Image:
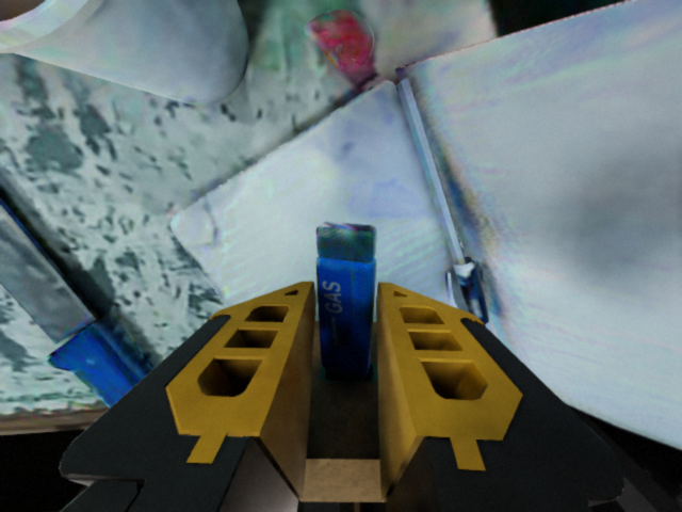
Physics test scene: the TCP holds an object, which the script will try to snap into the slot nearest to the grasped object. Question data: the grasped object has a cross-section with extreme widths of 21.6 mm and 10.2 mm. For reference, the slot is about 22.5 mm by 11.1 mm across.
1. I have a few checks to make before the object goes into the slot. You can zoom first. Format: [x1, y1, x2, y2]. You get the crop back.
[210, 200, 480, 470]
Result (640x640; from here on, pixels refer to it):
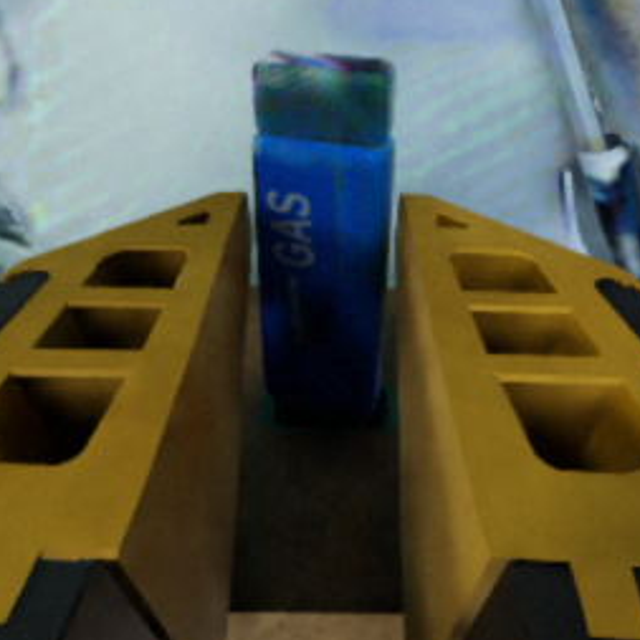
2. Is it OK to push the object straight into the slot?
No. Tilt the object's tail end 5 deg away from the camera, pivoting on its leading end. Roll it 18 deg counterclockwise, as seen from its tail end. Move the object 2 mm right. Then guide it straight in.
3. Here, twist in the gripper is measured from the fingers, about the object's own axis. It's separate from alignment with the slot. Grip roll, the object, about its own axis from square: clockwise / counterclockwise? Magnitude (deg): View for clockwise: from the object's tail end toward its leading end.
15 deg clockwise
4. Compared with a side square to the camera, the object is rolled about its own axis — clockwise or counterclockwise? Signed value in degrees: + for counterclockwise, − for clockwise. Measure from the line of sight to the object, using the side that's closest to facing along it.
-16
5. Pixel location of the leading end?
(321, 394)
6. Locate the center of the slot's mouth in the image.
(329, 404)
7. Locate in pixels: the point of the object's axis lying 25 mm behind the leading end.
(322, 291)
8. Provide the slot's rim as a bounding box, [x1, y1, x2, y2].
[270, 381, 389, 428]
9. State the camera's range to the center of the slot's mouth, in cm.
12.0 cm
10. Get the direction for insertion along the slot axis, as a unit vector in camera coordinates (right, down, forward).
[-0.02, 0.95, 0.33]
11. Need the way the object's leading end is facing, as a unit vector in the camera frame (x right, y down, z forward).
[0.00, 0.91, 0.41]
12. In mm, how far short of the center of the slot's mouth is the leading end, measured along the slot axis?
2 mm
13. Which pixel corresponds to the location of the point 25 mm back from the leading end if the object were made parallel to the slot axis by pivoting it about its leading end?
(325, 283)
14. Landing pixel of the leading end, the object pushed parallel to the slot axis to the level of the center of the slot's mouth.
(321, 402)
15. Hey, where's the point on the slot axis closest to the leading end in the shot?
(330, 396)
